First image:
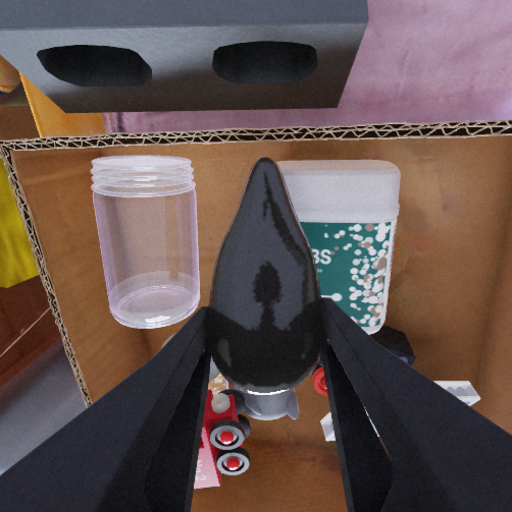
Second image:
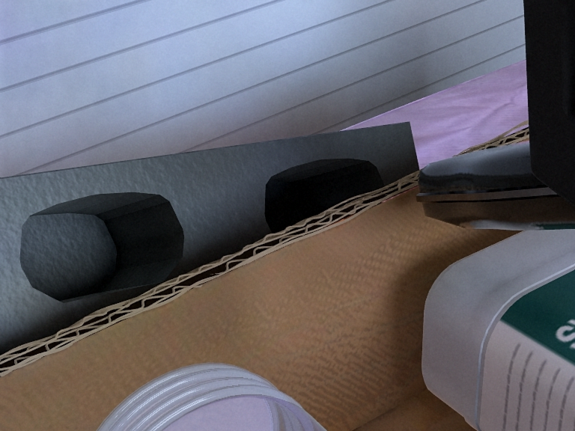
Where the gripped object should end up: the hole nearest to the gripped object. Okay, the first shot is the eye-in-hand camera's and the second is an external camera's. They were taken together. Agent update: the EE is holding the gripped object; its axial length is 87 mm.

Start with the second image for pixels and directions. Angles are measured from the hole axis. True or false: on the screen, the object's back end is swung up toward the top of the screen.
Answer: False
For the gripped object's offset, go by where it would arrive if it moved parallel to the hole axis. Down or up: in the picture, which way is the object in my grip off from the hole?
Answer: down
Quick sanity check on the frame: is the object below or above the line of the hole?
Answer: Below
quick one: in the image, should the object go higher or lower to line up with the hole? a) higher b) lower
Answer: a
